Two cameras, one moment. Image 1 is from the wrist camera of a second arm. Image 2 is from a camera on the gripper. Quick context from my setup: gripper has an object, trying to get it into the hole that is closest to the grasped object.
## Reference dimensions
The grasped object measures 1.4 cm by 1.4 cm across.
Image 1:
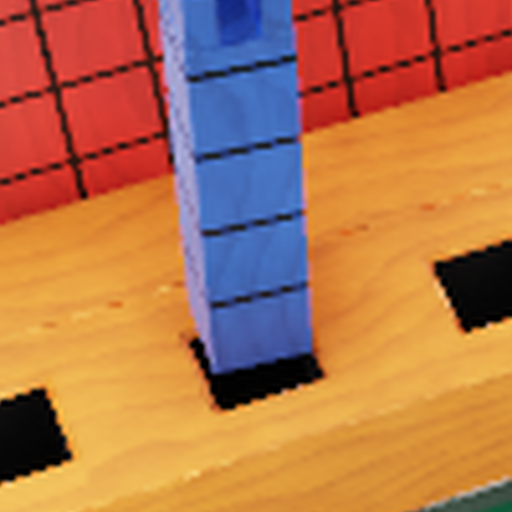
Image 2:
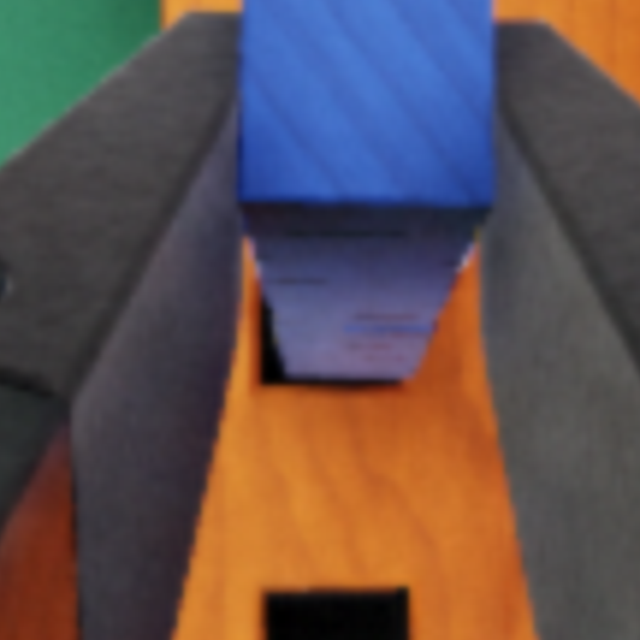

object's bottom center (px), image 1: (250,327)
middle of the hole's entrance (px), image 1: (256,354)
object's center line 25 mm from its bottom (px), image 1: (240,203)
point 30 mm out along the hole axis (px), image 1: (222,198)
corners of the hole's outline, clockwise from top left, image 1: (182,334), (294,299), (330,374), (216,411)
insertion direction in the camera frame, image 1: [0.00, 0.68, 0.74]
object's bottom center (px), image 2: (350,309)
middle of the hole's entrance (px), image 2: (329,311)
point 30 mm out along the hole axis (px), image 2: (351,259)
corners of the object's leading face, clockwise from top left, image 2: (287,242), (415,245), (415,378), (284,375)
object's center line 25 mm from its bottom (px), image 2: (352,286)
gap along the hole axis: 3 mm
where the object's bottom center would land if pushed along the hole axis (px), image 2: (348,314)
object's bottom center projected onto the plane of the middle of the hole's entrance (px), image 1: (254,344)
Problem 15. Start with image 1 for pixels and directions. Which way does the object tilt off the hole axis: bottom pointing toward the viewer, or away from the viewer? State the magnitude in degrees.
3.8° away
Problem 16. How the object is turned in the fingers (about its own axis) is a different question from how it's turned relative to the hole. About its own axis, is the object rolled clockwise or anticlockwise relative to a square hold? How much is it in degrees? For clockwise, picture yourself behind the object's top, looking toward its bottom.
0.4° anticlockwise
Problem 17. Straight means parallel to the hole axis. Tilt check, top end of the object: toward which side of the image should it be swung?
Left
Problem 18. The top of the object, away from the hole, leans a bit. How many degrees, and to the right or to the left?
5.0° to the right
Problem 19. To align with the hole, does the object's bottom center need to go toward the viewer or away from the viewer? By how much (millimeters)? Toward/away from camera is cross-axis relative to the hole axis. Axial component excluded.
2 mm toward
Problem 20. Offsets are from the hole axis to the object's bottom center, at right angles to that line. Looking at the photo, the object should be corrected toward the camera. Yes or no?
Yes
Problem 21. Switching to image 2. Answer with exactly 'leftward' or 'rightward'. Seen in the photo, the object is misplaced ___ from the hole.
rightward
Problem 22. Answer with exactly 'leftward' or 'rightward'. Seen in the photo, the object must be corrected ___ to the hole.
leftward
